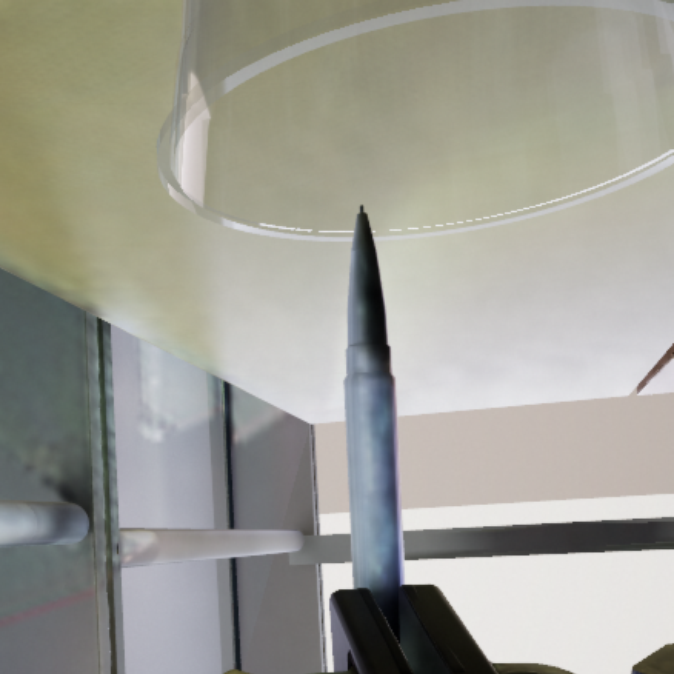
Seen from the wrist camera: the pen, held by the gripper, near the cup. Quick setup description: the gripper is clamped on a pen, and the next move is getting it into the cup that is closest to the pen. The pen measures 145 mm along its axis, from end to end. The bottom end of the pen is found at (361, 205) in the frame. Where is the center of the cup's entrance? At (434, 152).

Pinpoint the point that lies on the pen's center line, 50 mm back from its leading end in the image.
(373, 490)
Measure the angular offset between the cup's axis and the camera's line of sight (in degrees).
68.8 degrees
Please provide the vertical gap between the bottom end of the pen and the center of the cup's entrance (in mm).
4.2 mm
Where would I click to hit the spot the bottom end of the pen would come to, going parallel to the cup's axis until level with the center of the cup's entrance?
(360, 182)
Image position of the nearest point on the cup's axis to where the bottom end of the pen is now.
(436, 177)
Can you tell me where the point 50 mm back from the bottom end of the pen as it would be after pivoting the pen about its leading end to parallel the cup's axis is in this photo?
(379, 489)
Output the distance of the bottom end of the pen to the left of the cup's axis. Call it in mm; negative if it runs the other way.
12.5
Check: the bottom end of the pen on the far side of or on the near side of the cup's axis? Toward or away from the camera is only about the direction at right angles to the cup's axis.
far side
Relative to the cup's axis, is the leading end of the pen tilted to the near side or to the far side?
near side
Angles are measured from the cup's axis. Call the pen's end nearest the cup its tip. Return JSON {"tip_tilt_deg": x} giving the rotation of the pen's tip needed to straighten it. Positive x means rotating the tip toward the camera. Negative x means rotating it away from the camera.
{"tip_tilt_deg": -3.2}
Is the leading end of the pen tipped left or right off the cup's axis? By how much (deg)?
right, 1.2 degrees
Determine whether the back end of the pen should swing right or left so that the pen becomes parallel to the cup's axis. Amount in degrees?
right, 1.2 degrees
